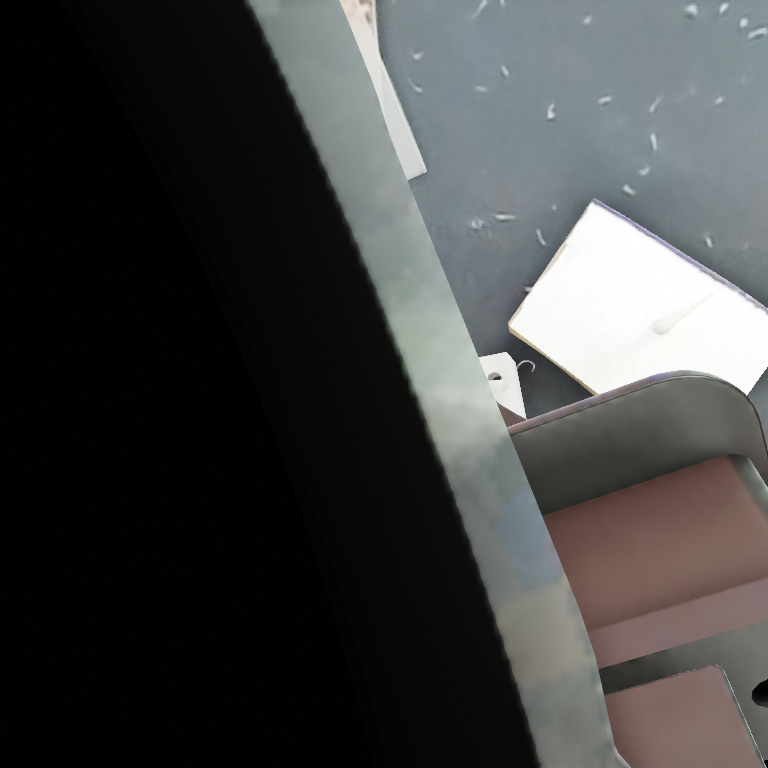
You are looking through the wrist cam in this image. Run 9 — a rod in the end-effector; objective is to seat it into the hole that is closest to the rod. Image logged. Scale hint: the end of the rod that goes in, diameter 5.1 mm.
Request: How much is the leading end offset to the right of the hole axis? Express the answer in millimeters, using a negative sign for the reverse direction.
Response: +3.6
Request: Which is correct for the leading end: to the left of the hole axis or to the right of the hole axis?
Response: Right
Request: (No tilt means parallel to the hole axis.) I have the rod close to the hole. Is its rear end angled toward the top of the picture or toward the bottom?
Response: Bottom
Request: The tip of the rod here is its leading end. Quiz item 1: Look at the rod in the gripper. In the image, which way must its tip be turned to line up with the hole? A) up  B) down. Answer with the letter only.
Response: B
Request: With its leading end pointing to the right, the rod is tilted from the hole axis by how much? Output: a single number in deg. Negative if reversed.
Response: -1.8
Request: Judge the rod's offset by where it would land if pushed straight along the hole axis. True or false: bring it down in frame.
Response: False
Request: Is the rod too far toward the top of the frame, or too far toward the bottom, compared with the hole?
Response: Too far toward the bottom
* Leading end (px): x=502, y=385
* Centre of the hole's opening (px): x=494, y=379
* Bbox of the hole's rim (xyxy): [486, 372, 501, 387]
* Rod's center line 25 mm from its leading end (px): x=498, y=386
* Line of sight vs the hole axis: 8.4°
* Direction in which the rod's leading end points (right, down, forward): [0.21, -0.02, 0.98]
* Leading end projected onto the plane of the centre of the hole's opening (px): x=503, y=385
